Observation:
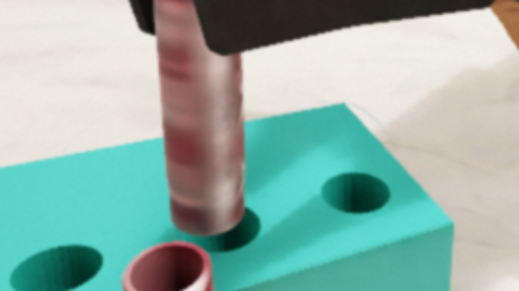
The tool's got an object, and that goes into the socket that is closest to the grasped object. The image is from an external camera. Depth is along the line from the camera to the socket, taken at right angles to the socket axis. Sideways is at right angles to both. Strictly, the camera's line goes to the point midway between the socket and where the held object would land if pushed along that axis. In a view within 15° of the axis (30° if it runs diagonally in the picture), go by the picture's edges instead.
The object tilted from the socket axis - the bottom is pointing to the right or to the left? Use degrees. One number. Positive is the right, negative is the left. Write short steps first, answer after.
Bottom at (208, 215)
30 mm back along its center line: (201, 79)
If it were straight, that would be at (199, 78)
The difference has a component of 1.8 px to the right
At about 5.92 px/mm, that's 1.8 / 5.92 = 0.3 mm
Its rear end leans asin(0.3 / 30) = 1° that way, so its bottom points to the left
Final answer: -1

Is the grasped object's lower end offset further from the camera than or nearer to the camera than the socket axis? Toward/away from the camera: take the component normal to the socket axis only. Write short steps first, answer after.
Bottom at (208, 215), socket at (222, 226)
Gap along the axis ≈ 3.9 mm
Pushed straight in, it lands at (209, 231)
Its miss has a component of 2.9 px nearer to the camera
Scale that way ≈ 2.86 px/mm
Offset = 2.9 / 2.86 = 1.0 mm
Final answer: nearer

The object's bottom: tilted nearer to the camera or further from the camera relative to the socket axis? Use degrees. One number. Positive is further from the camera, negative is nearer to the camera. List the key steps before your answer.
If it were straight, the object would be seen about 57° from end-on
It's seen about 55° from end-on
Its rear end leans 57 - 55 = 2° nearer to the camera, so its bottom points further from the camera
Final answer: 2
